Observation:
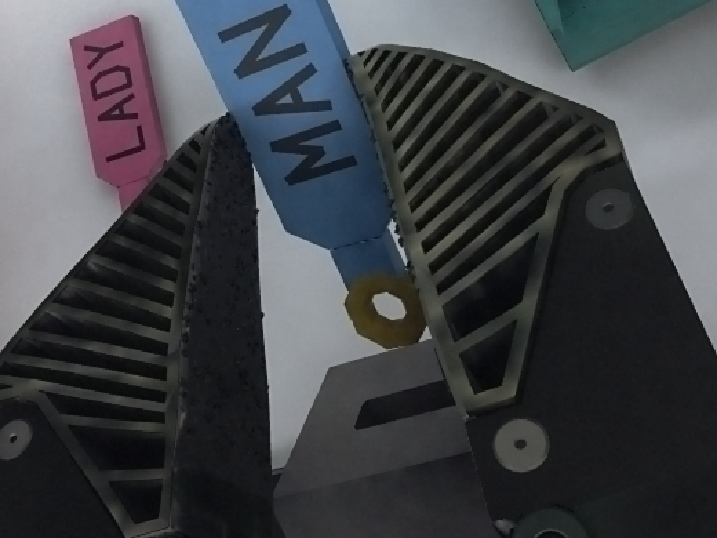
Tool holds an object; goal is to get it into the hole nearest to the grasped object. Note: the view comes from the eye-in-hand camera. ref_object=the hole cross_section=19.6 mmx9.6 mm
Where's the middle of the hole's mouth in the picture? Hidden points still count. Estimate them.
(409, 402)
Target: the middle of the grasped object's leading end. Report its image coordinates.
(405, 341)
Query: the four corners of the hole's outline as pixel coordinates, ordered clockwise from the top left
(363, 400), (465, 373), (460, 403), (352, 431)
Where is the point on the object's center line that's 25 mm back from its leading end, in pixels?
(345, 211)
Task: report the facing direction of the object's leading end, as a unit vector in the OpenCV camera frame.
[0.39, 0.88, 0.28]
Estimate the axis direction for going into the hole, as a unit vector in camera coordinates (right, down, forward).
[0.38, 0.89, 0.26]
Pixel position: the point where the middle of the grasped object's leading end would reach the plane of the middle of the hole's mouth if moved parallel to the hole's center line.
(427, 393)
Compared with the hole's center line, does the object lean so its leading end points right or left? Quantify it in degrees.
0.7 degrees right
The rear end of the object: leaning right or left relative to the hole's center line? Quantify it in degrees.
0.7 degrees left
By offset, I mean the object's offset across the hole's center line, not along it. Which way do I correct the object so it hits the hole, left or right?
left
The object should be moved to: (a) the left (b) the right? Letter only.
a
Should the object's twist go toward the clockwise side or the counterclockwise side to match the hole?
counterclockwise
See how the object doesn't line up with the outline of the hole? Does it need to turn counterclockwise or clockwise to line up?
counterclockwise
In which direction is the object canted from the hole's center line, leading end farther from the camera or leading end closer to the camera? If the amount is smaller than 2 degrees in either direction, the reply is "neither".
neither
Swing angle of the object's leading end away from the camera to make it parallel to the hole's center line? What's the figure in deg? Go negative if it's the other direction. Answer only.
-0.9
